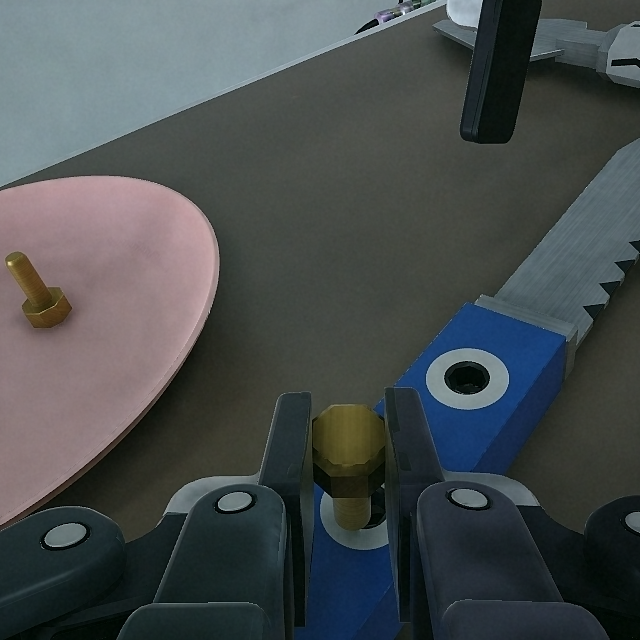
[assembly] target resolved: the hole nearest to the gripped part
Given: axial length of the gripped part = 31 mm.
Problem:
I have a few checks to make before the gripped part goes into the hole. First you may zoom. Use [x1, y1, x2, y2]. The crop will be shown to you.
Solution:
[250, 420, 410, 580]
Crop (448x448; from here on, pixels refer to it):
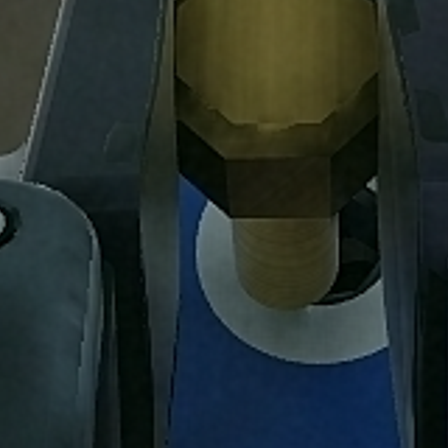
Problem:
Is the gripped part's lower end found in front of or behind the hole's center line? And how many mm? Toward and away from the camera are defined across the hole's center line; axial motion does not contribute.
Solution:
3.7 mm in front
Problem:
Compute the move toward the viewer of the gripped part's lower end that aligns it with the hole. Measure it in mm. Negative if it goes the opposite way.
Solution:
-3.7
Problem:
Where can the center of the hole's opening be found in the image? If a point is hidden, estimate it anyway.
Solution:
[323, 238]
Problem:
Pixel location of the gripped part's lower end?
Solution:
[287, 274]
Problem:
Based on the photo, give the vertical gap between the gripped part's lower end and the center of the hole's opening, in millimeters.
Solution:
2.6
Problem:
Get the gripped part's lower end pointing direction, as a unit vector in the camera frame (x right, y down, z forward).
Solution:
[0.06, 0.73, 0.69]
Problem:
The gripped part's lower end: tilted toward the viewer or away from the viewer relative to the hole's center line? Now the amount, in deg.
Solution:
2.5° away
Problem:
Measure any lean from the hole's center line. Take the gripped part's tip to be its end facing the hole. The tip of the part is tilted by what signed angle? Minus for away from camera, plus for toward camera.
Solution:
-2.5°
